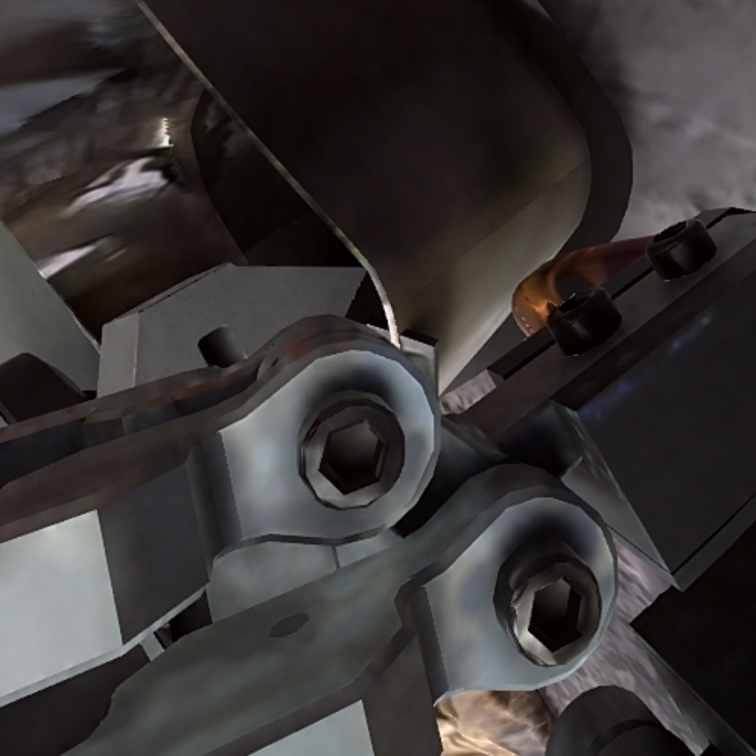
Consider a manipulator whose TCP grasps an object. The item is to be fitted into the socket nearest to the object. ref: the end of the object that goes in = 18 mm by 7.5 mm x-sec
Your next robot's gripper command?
Tilt the object's rear end 7° farther from the camera, pivoting on its leading end. Shift the object 3.1 mm farther from the camera. Then guide it straight in.

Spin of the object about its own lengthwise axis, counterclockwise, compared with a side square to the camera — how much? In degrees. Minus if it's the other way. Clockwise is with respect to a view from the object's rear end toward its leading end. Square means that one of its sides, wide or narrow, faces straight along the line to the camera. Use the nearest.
26

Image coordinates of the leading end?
(526, 312)

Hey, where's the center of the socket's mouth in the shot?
(227, 359)

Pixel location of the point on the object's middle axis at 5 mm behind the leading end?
(541, 310)

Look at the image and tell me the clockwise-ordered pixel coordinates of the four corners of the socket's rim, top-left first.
(195, 341), (228, 321), (258, 377), (226, 399)

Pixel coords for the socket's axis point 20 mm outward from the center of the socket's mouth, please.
(248, 356)

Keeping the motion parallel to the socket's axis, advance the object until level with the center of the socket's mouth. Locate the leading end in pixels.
(218, 361)

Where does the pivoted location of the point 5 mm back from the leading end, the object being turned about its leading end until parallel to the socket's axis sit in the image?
(543, 309)
